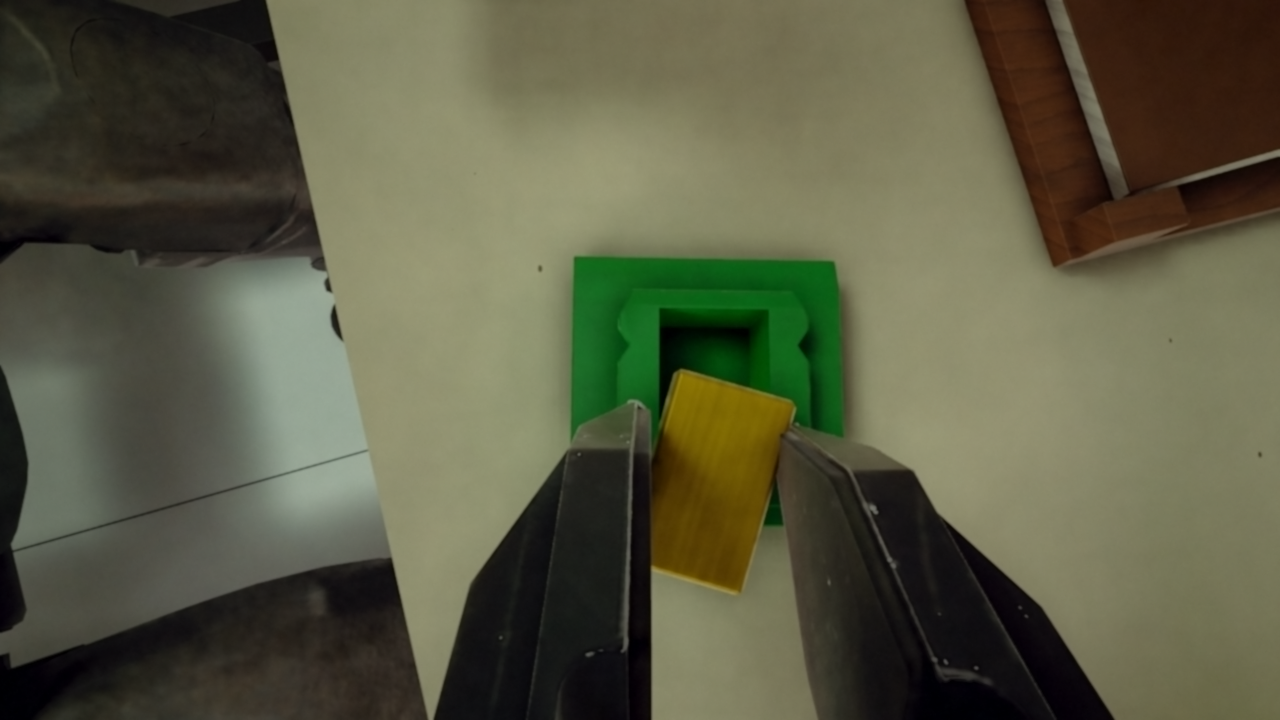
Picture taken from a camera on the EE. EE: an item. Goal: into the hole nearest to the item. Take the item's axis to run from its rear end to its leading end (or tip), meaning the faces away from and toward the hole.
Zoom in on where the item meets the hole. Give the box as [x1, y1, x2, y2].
[350, 80, 990, 720]
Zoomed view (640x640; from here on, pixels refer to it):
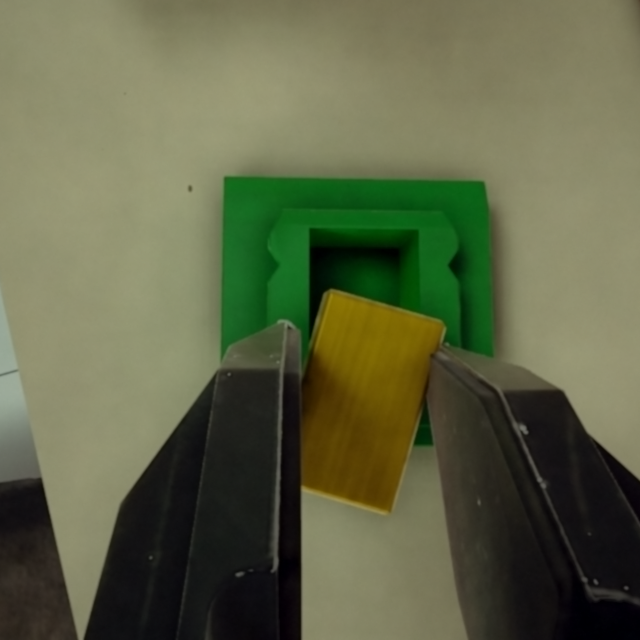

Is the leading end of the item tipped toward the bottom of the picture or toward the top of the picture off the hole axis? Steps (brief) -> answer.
Leading end at (353, 388)
10 mm back along its center line: (357, 398)
If it were straight, that would be at (363, 388)
The difference has a component of 10.0 px toward the bottom of the picture
At about 7.58 px/mm, that's 10.0 / 7.58 = 1.3 mm
Its rear end leans asin(1.3 / 10) = 7° that way, so its leading end points toward the top of the picture
So: Up

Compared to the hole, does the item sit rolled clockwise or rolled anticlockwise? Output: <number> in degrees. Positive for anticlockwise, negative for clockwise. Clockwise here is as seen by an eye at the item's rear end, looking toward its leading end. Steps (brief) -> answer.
Across its leading end, its midline runs from (300, 373) to (406, 404)
Matched to the hole, that would run from (298, 388) to (408, 389)
So it's rolled about 16° clockwise
So: -16

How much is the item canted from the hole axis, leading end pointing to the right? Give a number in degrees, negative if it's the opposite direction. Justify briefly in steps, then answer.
Leading end at (353, 388)
10 mm back along its center line: (357, 398)
If it were straight, that would be at (363, 388)
The difference has a component of 5.3 px to the left
At about 7.46 px/mm, that's 5.3 / 7.46 = 0.7 mm
Its rear end leans asin(0.7 / 10) = 4° that way, so its leading end points to the right
So: 4

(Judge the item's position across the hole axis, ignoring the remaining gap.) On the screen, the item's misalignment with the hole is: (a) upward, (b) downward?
(b) downward

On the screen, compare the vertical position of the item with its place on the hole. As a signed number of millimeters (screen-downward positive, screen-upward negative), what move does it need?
-11.4 mm

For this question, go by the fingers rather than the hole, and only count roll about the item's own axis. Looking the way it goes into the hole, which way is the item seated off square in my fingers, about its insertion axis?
Clockwise

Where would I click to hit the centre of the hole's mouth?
(364, 315)

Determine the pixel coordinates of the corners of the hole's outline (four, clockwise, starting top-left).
(308, 227), (419, 228), (422, 405), (308, 405)

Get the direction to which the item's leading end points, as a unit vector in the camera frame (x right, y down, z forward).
[0.02, 0.01, 1.00]

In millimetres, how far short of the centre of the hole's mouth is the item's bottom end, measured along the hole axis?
Unclear from nearly end-on: roughly 0 to 13 mm. A look from the side would help.

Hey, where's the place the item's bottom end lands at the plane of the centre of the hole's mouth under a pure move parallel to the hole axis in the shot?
(348, 389)
